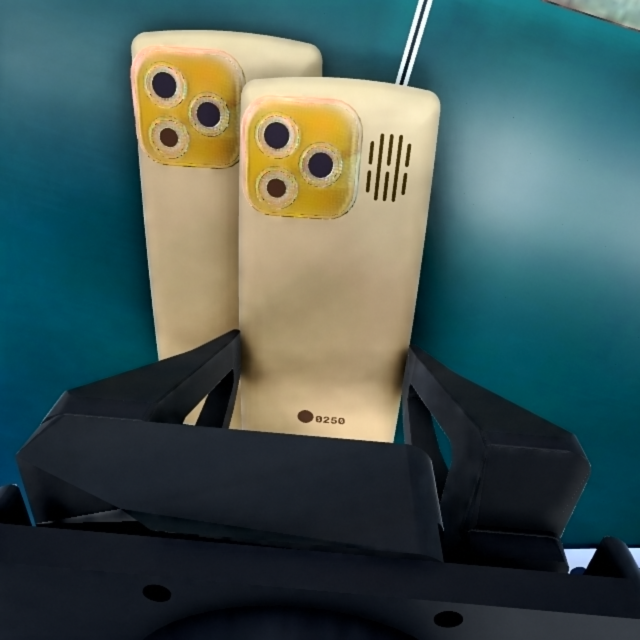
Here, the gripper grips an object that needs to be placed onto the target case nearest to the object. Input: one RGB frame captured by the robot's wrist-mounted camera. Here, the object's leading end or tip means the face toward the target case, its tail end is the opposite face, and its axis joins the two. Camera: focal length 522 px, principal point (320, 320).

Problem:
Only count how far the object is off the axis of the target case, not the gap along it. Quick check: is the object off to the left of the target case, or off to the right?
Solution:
It's off to the right.

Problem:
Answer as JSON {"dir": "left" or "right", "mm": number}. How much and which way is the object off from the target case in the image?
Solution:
{"dir": "right", "mm": 34}

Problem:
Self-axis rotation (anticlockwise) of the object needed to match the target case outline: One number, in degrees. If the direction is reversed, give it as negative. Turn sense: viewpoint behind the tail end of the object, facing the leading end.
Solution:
+1

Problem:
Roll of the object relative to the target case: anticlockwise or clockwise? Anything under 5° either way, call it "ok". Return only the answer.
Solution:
ok

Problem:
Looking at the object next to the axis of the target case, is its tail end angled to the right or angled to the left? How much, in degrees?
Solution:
1° left

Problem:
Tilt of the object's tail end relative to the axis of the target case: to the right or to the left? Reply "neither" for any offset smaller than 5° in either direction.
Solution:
neither

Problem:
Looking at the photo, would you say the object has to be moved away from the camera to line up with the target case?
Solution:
No

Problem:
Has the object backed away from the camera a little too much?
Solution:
Yes

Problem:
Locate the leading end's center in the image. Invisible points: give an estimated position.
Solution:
(325, 312)

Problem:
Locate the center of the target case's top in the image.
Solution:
(226, 274)

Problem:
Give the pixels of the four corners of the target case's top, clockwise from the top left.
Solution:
(123, 44), (303, 51), (296, 432), (173, 425)

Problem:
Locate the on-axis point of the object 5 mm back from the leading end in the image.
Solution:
(325, 320)

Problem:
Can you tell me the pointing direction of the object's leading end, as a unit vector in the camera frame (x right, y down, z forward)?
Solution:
[0.06, -0.48, 0.88]

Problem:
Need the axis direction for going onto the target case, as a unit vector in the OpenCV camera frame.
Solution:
[0.04, -0.49, 0.87]

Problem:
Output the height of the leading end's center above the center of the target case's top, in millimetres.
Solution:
3

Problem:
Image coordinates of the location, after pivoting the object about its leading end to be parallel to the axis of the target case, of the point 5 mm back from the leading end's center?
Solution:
(325, 320)

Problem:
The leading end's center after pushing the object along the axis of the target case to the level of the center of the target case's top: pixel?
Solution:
(326, 307)

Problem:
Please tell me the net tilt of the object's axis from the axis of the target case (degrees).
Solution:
1
